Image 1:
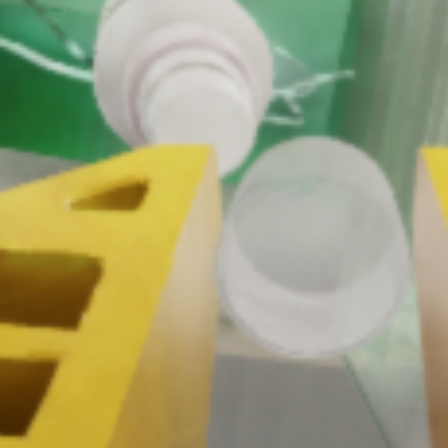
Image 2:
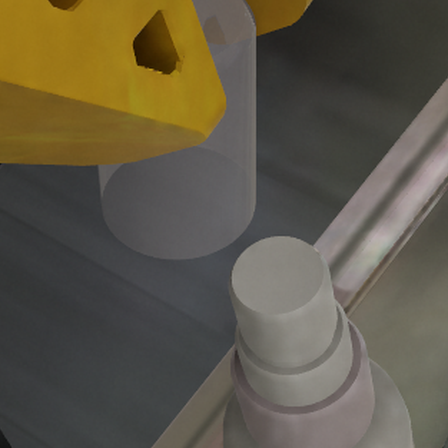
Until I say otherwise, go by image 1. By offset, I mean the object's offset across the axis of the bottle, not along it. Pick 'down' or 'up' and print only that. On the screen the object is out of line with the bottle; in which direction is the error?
down
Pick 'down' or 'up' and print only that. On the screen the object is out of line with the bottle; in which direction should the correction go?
up
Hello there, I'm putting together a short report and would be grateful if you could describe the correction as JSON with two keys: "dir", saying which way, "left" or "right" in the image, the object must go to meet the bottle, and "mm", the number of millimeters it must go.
{"dir": "left", "mm": 9.6}
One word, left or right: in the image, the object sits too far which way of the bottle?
right
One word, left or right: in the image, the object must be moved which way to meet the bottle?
left
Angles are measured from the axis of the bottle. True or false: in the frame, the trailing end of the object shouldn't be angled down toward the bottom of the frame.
False
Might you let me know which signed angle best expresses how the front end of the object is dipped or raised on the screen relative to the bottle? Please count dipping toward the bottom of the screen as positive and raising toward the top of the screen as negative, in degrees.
+5°
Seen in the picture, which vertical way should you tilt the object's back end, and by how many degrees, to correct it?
Down, 5°
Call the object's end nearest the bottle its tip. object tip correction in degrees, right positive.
-9
